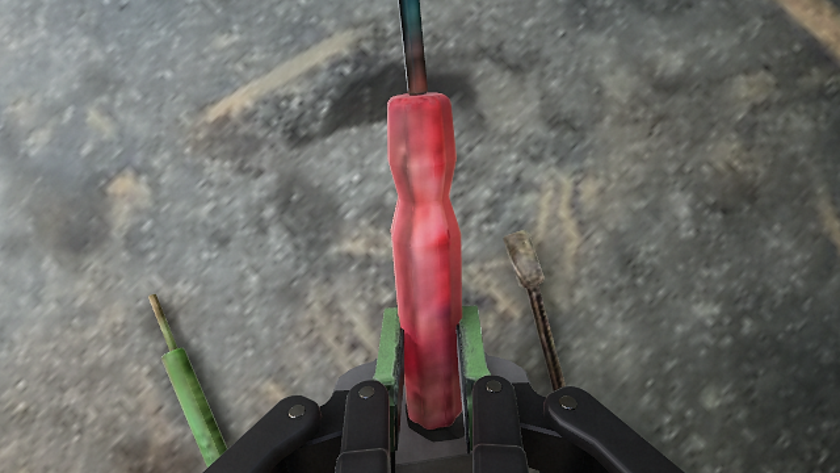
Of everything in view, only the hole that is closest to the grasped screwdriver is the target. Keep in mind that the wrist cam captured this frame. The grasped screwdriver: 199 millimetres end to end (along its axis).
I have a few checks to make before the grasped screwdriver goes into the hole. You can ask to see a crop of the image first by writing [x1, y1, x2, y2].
[240, 193, 520, 473]
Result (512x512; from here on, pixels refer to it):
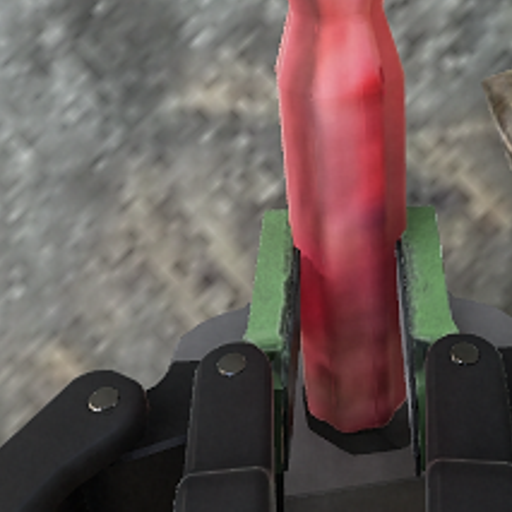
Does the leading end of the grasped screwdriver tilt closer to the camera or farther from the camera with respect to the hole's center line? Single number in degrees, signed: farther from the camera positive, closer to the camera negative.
-1
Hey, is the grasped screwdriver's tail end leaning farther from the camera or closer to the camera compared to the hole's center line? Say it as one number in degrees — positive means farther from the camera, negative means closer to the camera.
1
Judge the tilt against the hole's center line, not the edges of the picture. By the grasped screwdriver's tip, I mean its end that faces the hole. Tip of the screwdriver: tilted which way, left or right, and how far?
4° to the right
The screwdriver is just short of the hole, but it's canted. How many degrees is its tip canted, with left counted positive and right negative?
-4°
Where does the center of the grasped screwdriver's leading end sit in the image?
(356, 395)
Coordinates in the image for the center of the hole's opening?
(366, 398)
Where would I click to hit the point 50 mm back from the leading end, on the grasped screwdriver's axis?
(344, 210)
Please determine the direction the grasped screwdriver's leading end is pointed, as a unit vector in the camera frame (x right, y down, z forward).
[0.06, 0.91, 0.41]
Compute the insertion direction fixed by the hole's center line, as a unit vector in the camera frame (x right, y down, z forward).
[0.00, 0.91, 0.42]
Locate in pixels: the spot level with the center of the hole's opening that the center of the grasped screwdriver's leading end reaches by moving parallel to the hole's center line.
(356, 401)
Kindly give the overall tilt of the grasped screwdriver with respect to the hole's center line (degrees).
4°
